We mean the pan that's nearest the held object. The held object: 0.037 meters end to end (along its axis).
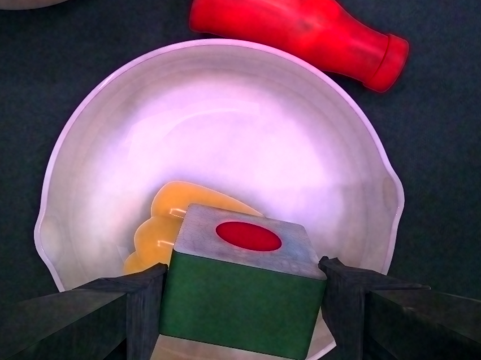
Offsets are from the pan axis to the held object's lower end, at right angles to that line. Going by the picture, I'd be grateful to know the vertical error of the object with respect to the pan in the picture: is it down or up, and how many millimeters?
Down, 8.1 mm
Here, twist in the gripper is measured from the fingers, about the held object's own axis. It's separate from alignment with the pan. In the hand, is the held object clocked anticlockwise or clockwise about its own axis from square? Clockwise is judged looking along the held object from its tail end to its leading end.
Clockwise
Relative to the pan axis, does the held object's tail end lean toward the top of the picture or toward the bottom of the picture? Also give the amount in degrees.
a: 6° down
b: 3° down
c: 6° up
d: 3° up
a
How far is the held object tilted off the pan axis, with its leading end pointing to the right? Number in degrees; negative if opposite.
-1
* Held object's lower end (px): [240, 244]
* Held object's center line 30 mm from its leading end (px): [241, 292]
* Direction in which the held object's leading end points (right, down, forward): [-0.02, -0.16, 0.99]
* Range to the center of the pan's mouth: 13.8 cm
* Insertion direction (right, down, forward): [0.00, -0.05, 1.00]
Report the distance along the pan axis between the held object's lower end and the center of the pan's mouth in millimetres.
Can't tell exactly when looking along the axis: roughly 0 to 8 mm. A side view would help.
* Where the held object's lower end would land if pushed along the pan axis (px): [240, 240]
